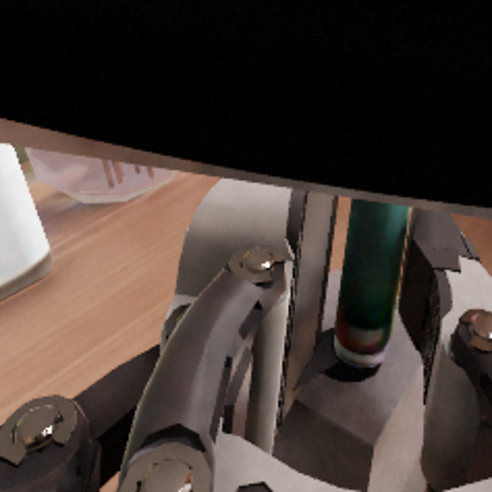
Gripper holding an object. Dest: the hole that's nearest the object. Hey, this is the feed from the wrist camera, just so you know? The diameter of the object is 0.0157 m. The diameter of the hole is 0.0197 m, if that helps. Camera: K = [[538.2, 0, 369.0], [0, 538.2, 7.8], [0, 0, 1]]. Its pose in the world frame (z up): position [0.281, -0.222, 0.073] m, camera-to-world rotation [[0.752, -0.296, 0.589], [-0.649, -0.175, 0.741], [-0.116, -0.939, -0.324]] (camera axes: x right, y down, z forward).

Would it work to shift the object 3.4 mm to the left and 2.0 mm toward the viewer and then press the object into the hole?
Yes. It's already straight, so go ahead.
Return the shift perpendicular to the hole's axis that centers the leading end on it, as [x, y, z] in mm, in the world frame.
[-3.6, 1.0, 1.3]
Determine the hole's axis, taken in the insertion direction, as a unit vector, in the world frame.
[-0.33, 0.00, -0.95]
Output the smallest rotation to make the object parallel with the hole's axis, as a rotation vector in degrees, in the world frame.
[0, 0, 0]
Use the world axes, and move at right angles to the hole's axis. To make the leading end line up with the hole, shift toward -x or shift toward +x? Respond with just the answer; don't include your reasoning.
-x
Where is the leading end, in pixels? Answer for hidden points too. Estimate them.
(360, 347)
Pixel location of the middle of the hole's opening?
(346, 352)
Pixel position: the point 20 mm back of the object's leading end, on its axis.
(370, 279)
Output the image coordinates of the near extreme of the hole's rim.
(341, 382)
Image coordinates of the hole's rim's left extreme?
(310, 346)
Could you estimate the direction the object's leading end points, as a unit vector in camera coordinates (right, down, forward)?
[-0.13, 0.98, 0.12]
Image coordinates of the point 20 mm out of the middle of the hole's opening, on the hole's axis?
(356, 283)
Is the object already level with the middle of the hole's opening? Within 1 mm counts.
yes
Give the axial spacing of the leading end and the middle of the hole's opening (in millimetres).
0.7
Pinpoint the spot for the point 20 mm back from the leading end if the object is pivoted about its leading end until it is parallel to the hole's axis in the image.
(370, 278)
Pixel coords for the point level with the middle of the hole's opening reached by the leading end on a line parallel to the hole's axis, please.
(360, 349)
